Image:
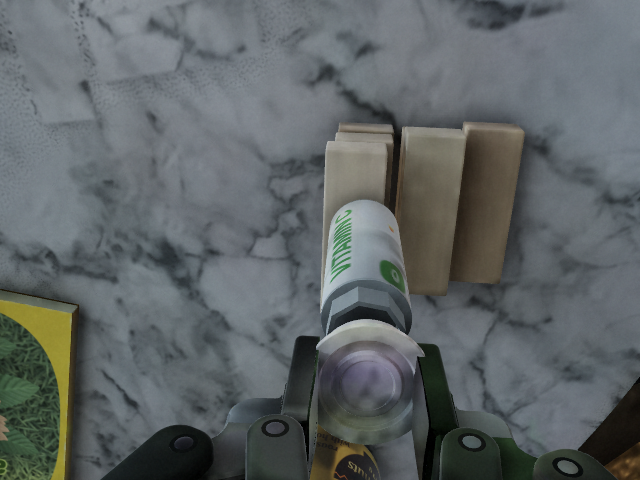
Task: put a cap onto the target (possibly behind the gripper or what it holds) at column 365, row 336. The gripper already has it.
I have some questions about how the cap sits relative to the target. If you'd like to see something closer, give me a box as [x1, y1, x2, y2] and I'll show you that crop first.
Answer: [280, 290, 450, 460]
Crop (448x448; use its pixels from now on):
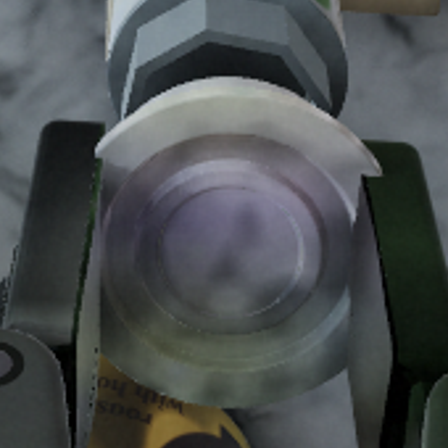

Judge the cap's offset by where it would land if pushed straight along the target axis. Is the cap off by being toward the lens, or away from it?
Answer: Away from the lens, 5.2 mm.

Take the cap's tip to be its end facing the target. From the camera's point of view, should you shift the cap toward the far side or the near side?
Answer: The near side

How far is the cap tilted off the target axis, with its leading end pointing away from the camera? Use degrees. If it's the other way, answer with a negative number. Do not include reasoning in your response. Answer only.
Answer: 9

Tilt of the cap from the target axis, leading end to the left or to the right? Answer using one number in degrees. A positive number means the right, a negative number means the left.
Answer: -1
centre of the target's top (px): [224, 122]
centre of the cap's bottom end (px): [227, 198]
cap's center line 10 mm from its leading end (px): [229, 241]
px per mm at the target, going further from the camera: 7.7
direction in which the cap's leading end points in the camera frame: [0.05, -0.25, 0.97]
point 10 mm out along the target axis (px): [225, 172]
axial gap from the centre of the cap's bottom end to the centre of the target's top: 7.2 mm
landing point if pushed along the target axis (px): [226, 161]
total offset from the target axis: 5.2 mm
